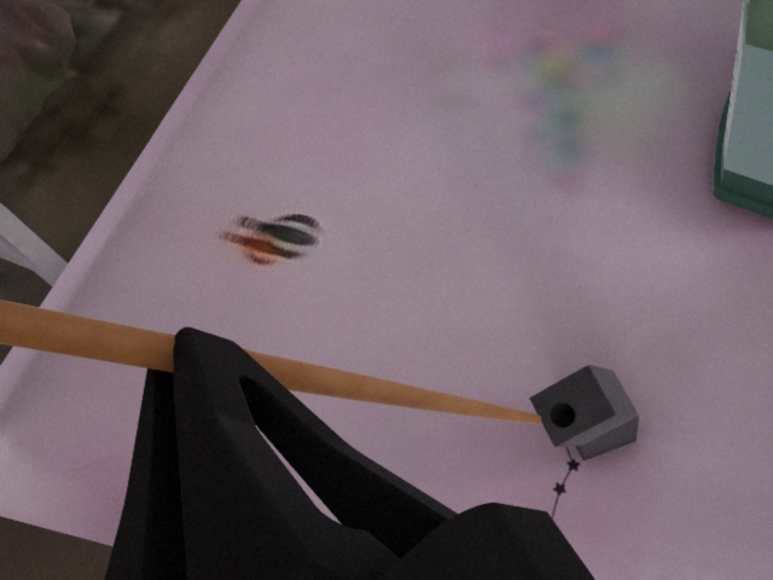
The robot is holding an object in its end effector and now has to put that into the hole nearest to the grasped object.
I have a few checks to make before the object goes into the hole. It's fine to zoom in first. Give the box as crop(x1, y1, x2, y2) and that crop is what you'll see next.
crop(470, 360, 600, 490)
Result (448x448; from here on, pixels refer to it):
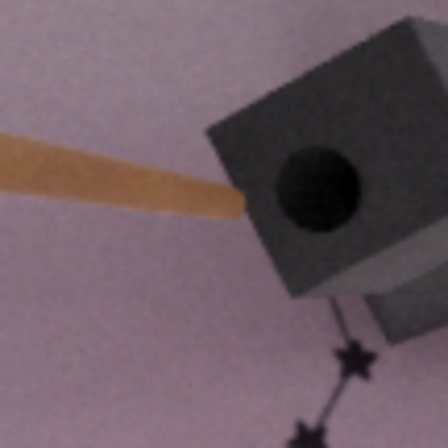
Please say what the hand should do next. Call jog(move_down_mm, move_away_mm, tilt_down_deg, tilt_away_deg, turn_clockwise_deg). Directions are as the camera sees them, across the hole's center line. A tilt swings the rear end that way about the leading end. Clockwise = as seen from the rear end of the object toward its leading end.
jog(-2.0, -6.1, 3, -1, 0)
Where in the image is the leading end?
(233, 204)
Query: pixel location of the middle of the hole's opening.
(317, 189)
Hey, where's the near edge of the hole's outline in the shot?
(360, 190)
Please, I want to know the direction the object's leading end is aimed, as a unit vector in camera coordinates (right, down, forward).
[0.51, 0.20, 0.84]
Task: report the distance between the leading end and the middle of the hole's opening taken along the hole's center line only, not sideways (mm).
13.0 mm
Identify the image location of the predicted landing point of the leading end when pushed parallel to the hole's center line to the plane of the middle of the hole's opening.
(268, 205)
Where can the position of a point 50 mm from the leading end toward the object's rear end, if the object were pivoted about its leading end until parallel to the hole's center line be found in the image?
(72, 201)
